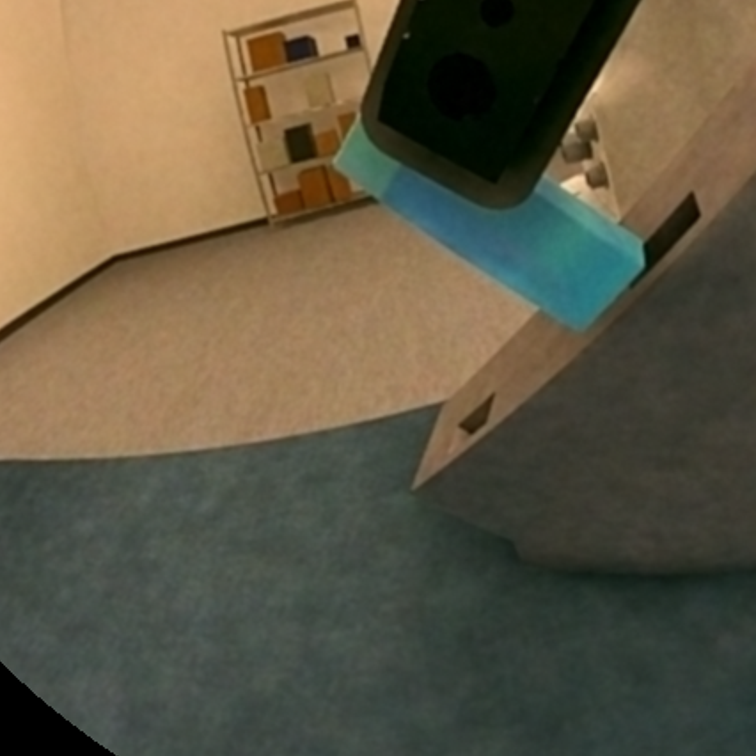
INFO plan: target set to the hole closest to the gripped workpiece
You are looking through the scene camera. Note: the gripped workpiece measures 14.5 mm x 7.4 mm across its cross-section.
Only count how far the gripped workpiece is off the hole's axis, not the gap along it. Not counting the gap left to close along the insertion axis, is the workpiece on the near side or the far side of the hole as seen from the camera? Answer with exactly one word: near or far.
near
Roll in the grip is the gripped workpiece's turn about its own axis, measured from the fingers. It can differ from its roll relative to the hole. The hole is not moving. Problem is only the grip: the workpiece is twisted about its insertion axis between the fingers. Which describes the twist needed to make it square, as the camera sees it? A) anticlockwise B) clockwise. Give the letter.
B
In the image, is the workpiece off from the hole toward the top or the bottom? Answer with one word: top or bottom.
bottom
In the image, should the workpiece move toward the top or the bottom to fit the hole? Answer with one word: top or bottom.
top
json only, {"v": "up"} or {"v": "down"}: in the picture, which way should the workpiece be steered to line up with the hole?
{"v": "up"}
